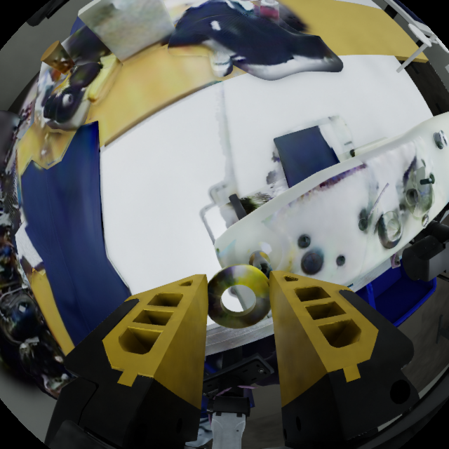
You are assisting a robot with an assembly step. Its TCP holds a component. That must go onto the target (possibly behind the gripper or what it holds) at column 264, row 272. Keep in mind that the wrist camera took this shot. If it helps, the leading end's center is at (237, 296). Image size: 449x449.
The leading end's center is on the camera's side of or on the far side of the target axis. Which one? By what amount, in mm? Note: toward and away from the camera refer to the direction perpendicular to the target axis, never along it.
5.4 mm to the far side
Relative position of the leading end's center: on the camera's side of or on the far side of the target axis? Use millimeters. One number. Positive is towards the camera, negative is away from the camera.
-5.4
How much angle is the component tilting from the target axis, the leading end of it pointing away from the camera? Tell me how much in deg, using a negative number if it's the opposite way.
-2
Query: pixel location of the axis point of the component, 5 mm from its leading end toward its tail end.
(237, 300)
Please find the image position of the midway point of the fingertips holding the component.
(238, 281)
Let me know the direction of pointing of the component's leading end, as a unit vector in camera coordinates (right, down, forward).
[0.06, -0.07, 1.00]
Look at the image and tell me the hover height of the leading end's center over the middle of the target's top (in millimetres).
15.1
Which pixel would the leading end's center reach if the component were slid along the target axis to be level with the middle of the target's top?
(237, 286)
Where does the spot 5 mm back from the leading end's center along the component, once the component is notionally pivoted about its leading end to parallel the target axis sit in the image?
(237, 300)
